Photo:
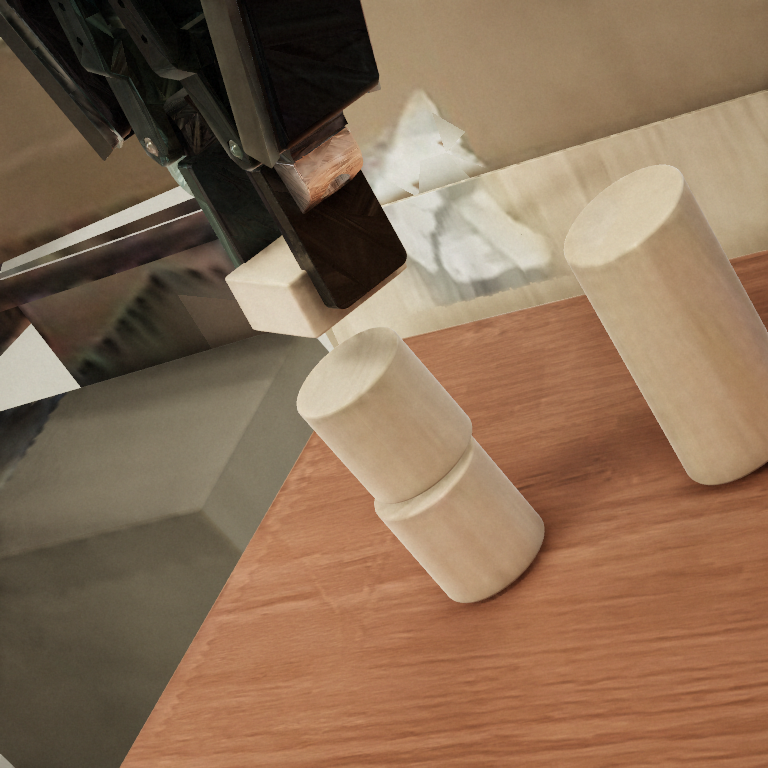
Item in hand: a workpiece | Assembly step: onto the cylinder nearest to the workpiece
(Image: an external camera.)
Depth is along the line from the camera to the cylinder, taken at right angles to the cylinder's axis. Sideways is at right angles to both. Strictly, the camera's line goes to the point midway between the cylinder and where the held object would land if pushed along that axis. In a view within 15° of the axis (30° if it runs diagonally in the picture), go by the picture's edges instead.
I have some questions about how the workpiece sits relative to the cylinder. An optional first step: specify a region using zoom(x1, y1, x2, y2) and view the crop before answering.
zoom(130, 120, 470, 460)
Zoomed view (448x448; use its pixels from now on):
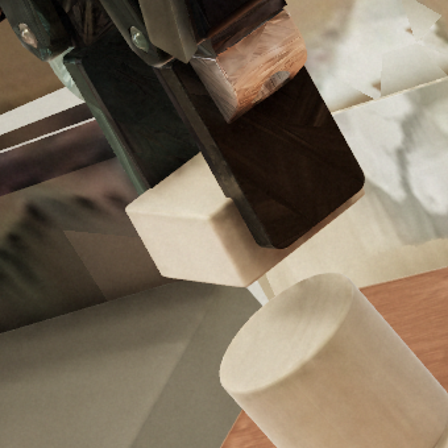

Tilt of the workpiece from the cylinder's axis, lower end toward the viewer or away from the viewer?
Toward

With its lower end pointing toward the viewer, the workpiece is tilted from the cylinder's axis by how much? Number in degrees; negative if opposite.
4

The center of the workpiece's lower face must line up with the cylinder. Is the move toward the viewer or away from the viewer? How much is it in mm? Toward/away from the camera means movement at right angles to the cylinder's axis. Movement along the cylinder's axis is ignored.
Toward, 1 mm

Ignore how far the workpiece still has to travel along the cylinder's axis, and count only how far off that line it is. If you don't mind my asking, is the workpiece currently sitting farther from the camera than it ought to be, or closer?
farther

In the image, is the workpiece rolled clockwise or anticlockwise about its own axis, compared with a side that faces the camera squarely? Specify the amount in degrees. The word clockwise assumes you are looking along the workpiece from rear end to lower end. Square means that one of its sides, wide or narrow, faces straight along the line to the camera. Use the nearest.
Anticlockwise, 24 degrees

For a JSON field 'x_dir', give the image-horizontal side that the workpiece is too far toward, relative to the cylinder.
right

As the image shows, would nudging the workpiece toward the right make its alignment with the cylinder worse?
Yes
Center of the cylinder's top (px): (284, 330)
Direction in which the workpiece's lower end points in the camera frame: [0.46, 0.81, 0.36]
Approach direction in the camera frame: [0.59, 0.68, 0.44]
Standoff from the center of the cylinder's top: 15 mm
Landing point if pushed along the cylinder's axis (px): (318, 296)
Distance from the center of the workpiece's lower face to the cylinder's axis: 8 mm
